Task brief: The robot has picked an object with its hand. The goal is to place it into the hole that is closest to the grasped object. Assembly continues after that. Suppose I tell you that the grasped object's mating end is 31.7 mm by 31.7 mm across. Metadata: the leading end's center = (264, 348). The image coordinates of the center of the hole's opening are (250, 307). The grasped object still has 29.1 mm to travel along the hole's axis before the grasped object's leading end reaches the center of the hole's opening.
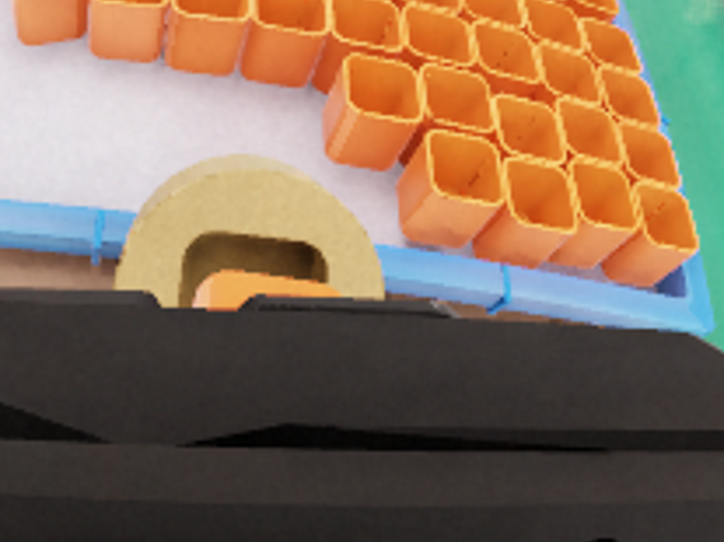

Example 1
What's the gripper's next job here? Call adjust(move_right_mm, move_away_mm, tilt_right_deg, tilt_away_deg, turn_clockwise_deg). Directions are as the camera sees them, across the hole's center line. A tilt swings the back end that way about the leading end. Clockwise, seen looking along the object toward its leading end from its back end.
adjust(-0.4, -0.4, 0, 2, -1)
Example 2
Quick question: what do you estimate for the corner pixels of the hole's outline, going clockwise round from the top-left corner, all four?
(186, 227), (333, 245), (309, 381), (170, 366)
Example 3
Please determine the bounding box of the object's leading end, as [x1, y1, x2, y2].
[179, 265, 351, 426]
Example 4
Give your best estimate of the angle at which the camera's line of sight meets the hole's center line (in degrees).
17°
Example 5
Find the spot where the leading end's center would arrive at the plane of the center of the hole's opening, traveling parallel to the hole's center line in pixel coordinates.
(252, 308)
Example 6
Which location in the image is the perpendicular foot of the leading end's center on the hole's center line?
(261, 347)
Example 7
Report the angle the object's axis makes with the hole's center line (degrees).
2°
